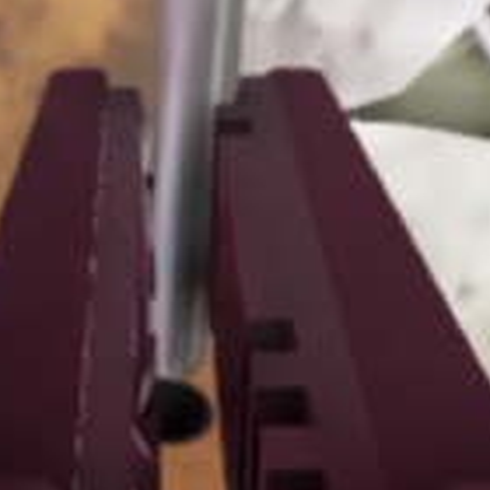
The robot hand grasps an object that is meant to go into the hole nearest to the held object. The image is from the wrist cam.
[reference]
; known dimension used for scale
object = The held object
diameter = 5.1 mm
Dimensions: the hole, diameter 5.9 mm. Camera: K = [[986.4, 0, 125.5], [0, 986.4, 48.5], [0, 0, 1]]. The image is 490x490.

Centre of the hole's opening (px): [168, 410]
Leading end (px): [175, 357]
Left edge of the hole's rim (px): [128, 406]
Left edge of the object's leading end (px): [140, 354]
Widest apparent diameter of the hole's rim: 80 px
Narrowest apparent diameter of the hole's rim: 57 px
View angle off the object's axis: 47°
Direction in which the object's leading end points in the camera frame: [-0.04, 0.90, 0.43]
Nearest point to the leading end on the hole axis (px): [171, 361]
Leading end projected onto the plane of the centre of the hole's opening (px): [171, 406]
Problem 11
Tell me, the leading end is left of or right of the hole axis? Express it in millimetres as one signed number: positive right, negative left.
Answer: 0.2
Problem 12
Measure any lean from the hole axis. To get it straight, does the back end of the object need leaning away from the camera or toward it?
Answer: Away from the camera
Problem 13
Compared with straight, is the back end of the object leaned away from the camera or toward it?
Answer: Toward the camera
